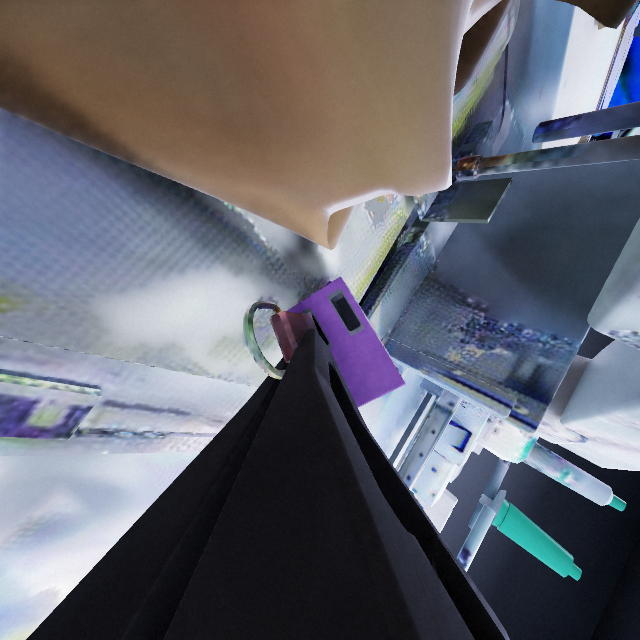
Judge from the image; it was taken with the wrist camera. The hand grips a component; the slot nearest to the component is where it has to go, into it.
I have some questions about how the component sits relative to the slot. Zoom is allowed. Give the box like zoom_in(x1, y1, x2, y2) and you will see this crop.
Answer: zoom_in(240, 280, 350, 390)
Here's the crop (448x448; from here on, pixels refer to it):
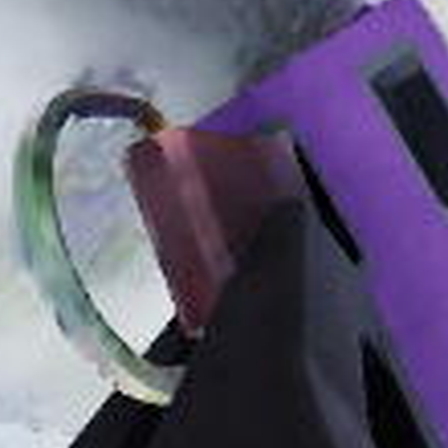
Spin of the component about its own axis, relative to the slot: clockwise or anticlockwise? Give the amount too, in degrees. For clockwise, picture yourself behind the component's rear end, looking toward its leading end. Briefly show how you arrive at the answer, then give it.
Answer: Across its leading end, its midline runs from (270, 143) to (323, 281)
Matched to the slot, that would run from (261, 148) to (333, 277)
So it's rolled about 8° clockwise
So: Clockwise, 8°
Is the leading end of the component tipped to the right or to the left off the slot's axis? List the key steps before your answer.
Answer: Leading end at (296, 212)
30 mm back along its center line: (168, 233)
If it were straight, that would be at (192, 238)
The difference has a component of 24.6 px to the left
At about 12.48 px/mm, that's 24.6 / 12.48 = 2.0 mm
Its rear end leans asin(2.0 / 30) = 4° that way, so its leading end points to the right
So: Right
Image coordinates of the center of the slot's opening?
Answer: (304, 206)
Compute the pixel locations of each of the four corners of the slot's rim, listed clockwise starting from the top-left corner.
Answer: (245, 154), (288, 127), (365, 259), (320, 285)
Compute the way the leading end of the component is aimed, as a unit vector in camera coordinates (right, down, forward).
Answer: [0.29, 0.00, 0.96]
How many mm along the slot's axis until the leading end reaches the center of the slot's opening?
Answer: Hard to tell from nearly end-on: roughly 0 to 7 mm. A look from the side would help.
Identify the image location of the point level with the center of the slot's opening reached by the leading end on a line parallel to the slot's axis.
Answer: (303, 210)
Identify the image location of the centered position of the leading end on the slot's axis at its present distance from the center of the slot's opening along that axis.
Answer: (298, 207)
